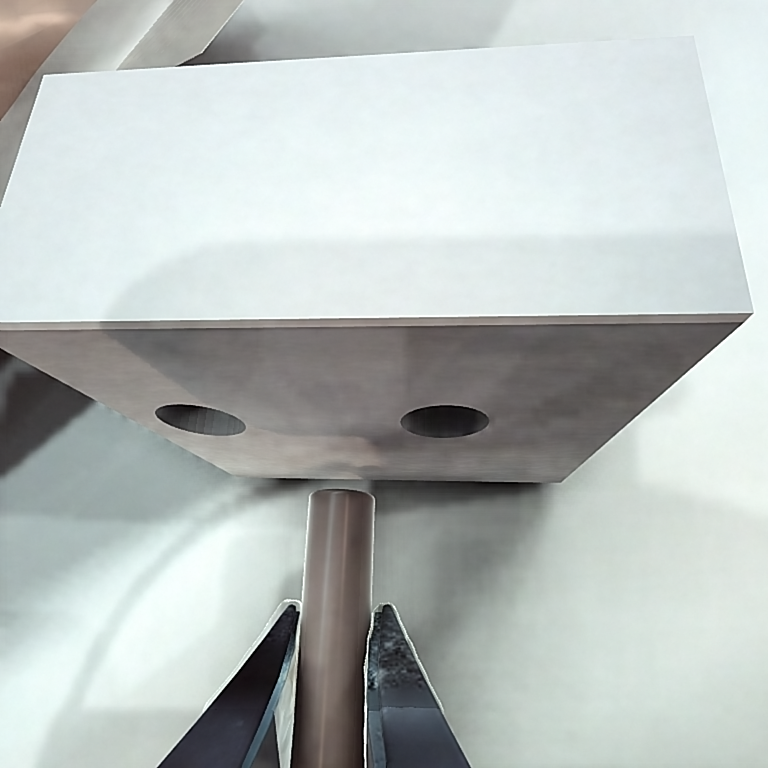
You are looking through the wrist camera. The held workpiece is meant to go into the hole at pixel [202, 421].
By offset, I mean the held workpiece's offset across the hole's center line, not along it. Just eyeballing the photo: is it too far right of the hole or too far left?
It's too far right.

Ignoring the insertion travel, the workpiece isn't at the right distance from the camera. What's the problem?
It's too far from the camera.

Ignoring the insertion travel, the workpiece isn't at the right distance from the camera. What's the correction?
Bring it closer to the camera.

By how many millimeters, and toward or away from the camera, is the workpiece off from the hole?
10.5 mm away from the camera.
